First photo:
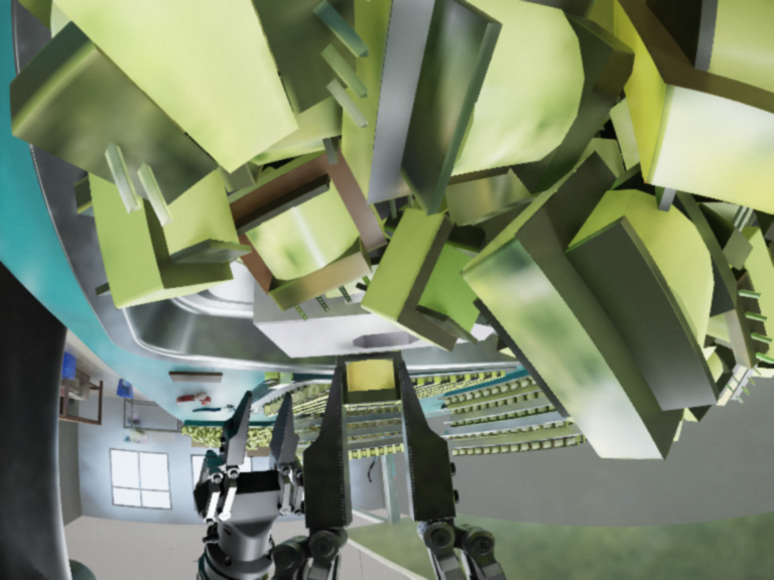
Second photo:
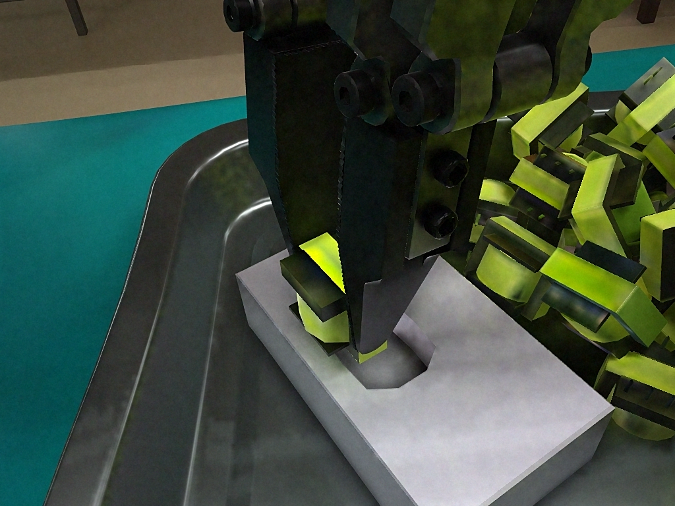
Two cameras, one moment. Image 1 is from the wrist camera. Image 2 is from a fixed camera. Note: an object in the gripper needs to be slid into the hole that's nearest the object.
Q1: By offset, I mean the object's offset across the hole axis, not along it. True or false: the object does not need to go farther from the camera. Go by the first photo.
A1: True
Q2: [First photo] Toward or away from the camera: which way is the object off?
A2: Away from the camera
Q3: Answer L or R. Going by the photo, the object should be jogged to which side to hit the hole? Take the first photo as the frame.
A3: R
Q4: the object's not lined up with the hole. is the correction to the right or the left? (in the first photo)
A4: to the right
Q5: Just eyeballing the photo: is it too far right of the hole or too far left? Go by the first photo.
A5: It's too far left.
